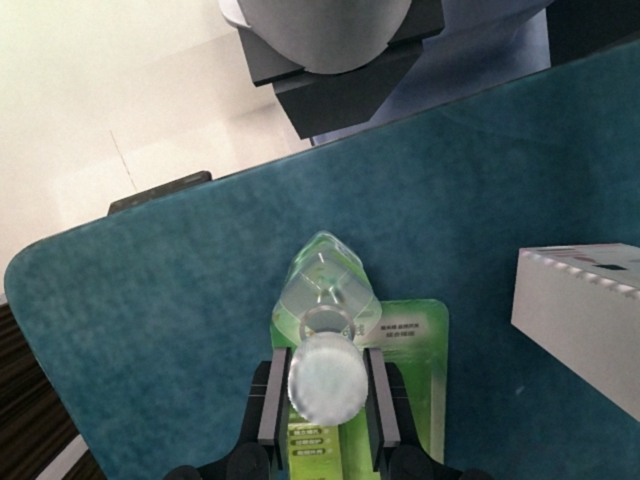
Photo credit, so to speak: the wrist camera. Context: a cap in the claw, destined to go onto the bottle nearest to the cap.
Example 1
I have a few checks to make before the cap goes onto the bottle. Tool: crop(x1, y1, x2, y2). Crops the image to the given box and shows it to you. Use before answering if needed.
crop(230, 250, 410, 430)
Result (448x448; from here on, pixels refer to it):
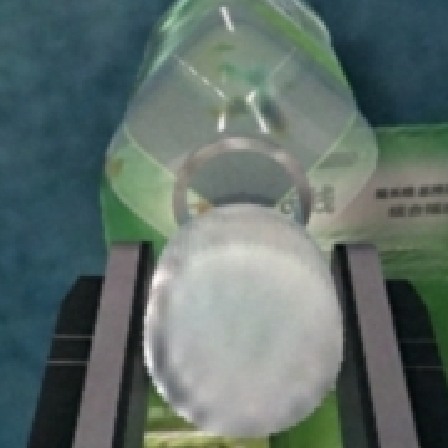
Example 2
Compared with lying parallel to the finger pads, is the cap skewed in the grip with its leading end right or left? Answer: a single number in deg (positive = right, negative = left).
0
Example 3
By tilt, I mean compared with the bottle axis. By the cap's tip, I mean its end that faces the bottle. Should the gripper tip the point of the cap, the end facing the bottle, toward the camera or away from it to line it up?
Toward the camera
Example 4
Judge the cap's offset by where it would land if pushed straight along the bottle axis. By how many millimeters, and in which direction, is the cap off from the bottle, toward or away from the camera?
3 mm toward the camera
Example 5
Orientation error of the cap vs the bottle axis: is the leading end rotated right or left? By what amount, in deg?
0 deg
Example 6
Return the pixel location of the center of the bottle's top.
(241, 203)
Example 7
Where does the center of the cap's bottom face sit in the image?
(242, 290)
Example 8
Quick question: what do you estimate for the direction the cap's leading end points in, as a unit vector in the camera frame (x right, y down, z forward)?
[0.01, -0.05, 1.00]
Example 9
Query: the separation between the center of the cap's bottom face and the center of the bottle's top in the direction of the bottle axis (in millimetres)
37 mm
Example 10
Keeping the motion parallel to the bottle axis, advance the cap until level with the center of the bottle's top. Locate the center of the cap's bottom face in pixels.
(239, 190)
